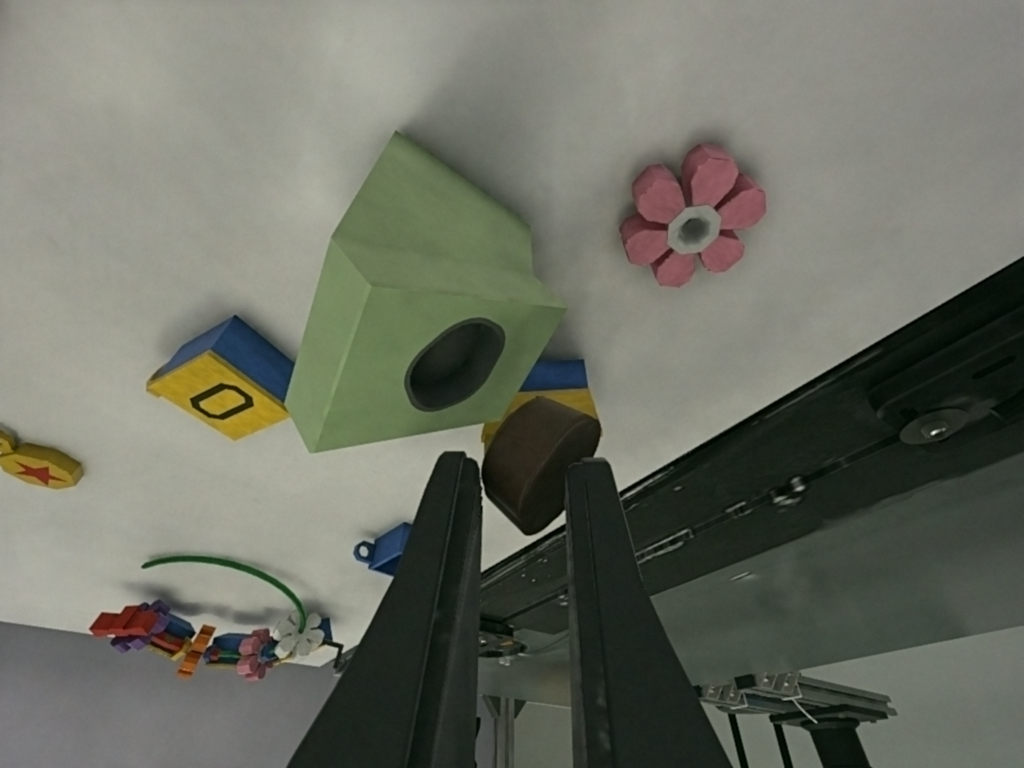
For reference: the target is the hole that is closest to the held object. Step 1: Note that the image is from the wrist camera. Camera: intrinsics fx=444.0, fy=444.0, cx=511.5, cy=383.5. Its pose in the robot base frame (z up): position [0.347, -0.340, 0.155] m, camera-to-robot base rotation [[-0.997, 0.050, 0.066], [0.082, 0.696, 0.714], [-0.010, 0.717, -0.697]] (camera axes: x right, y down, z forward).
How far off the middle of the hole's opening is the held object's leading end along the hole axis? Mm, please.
27 mm
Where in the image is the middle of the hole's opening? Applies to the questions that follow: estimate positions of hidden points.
x=457, y=367
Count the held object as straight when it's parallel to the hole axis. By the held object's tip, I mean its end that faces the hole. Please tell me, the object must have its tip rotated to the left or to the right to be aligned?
To the right.
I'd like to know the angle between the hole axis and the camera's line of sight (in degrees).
54.8°
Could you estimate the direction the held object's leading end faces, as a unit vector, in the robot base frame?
[0.75, 0.01, -0.66]
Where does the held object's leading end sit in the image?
x=506, y=439
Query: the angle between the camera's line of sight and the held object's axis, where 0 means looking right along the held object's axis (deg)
61.9°
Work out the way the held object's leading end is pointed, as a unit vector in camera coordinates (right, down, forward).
[-0.74, -0.42, 0.52]
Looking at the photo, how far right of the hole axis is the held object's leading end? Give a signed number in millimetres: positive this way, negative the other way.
-2
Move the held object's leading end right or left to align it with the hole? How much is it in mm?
Right, 2 mm
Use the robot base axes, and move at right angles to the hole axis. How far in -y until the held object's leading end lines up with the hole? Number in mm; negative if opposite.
-3
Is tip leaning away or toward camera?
away
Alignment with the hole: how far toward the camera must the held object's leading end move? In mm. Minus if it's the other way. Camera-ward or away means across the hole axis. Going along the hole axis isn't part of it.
-4
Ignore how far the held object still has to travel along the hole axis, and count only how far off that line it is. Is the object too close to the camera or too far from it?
Too close
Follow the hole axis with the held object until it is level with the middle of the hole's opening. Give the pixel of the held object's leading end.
x=445, y=365
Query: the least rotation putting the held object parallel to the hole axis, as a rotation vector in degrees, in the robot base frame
[-6, 12, -7]
